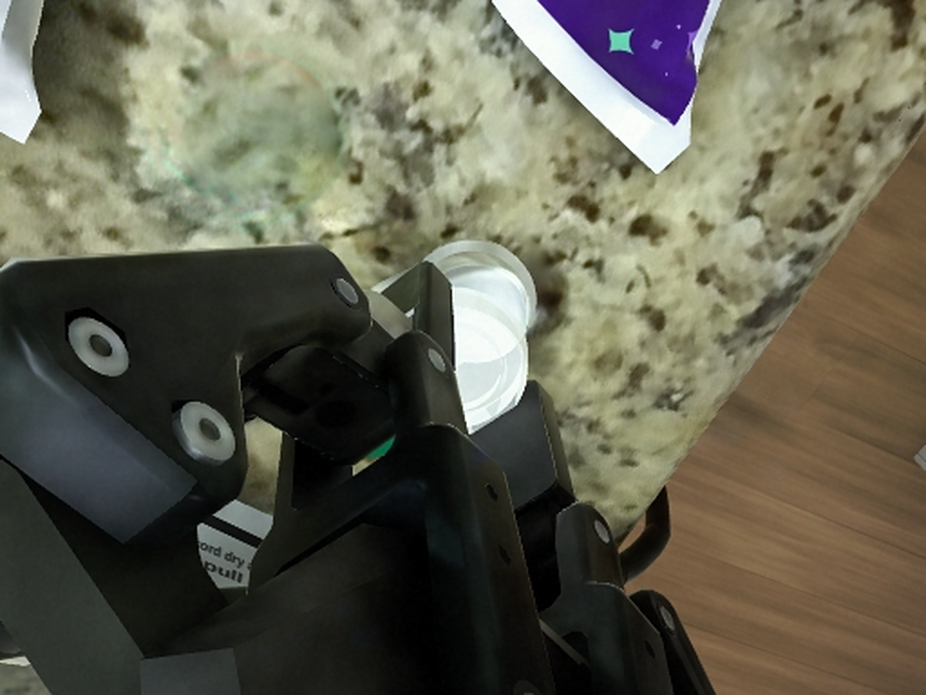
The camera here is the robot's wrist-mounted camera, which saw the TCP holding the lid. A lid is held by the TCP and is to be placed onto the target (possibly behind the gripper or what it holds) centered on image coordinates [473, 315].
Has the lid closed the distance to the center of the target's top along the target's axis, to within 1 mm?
No
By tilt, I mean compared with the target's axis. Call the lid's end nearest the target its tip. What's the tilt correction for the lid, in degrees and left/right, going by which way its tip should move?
4° left
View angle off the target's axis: 26 degrees
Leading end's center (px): (451, 354)
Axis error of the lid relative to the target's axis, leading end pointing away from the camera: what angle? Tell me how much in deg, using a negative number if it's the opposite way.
-2
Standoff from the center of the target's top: 22.3 mm
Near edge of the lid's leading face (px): (443, 286)
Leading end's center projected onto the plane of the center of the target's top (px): (448, 309)
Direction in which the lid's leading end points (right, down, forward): [0.02, -0.51, 0.86]
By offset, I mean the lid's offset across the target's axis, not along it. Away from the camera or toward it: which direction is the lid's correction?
Away from the camera.
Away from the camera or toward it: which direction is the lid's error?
Toward the camera.
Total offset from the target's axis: 6.2 mm
